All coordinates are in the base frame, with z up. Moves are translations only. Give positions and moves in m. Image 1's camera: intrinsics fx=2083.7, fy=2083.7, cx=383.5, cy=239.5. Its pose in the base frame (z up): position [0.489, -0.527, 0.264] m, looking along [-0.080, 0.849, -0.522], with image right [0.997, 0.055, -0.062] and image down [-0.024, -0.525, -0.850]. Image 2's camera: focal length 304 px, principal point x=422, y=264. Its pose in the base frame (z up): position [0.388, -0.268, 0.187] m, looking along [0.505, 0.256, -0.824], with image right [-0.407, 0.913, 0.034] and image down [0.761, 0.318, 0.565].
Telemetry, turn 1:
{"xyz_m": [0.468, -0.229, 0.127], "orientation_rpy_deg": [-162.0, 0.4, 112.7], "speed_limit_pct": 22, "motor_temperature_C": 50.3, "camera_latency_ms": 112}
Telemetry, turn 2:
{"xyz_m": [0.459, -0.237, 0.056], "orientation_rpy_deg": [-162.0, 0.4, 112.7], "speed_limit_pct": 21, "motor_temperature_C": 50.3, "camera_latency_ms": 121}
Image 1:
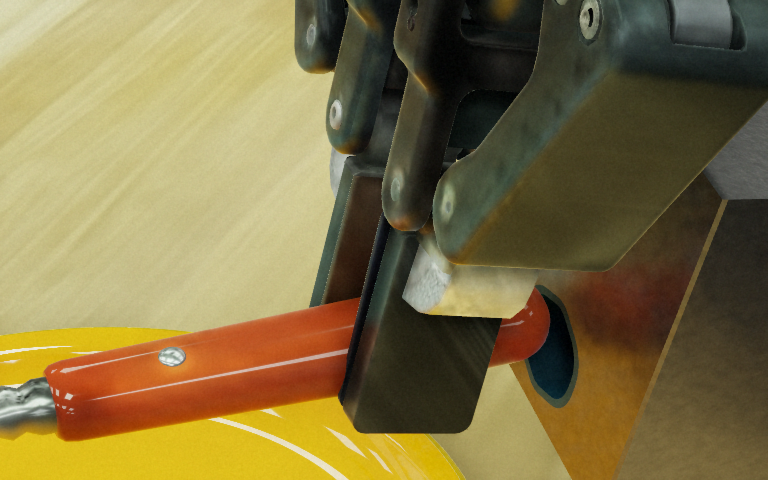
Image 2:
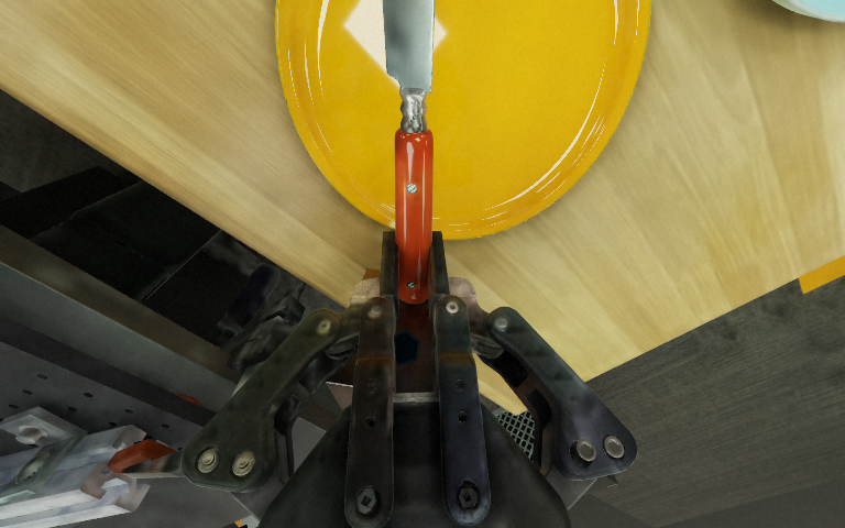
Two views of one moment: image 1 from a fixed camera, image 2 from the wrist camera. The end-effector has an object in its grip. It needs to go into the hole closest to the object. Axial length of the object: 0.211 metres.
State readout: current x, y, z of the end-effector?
[0.459, -0.237, 0.056]

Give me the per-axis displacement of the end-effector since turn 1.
[-0.009, -0.008, -0.071]
